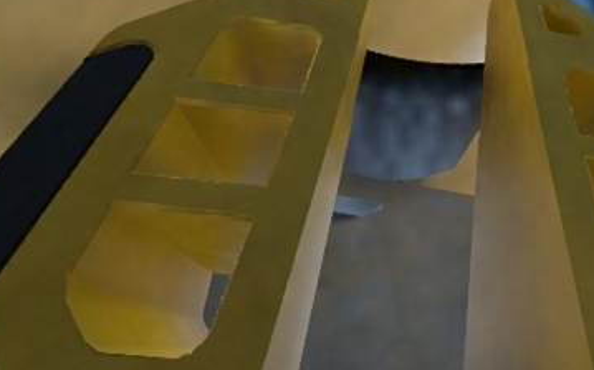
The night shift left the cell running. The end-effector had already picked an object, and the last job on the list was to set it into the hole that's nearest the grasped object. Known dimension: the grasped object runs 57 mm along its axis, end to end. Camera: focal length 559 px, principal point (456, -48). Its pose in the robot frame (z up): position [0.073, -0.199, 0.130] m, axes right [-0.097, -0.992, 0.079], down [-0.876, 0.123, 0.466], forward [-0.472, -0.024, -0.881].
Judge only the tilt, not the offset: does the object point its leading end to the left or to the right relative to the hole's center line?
Right

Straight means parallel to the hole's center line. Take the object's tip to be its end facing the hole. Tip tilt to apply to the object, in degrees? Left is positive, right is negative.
+9°

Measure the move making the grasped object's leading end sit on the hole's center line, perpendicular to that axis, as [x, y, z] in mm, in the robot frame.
[2.5, 12.8, 6.8]

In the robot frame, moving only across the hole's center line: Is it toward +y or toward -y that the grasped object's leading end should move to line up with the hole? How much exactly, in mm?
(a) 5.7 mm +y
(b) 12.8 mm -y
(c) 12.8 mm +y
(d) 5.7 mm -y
c

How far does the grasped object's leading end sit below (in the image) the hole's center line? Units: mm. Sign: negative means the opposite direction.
-6.4

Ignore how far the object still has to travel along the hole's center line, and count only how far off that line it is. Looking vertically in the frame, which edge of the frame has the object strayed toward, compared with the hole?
The top edge

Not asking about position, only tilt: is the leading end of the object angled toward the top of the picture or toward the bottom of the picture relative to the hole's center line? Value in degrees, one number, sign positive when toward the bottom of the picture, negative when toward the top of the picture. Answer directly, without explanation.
2

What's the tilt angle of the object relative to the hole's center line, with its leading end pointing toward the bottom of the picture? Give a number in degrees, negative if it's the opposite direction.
2

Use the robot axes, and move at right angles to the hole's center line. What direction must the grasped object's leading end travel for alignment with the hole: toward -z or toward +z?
+z

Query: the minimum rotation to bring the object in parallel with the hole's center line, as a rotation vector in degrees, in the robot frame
[3, -3, -8]

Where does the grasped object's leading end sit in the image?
(380, 165)

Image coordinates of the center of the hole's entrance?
(310, 205)

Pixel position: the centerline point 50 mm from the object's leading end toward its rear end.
(405, 79)

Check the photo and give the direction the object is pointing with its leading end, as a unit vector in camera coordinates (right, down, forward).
[-0.19, 0.60, 0.78]

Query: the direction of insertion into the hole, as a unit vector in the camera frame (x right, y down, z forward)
[-0.35, 0.55, 0.76]

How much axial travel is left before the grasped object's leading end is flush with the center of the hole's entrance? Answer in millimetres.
Can't tell exactly when looking along the axis: about 4 to 21 mm. A look from the side would help.

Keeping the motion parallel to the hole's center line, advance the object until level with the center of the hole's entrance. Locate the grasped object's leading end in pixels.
(363, 183)
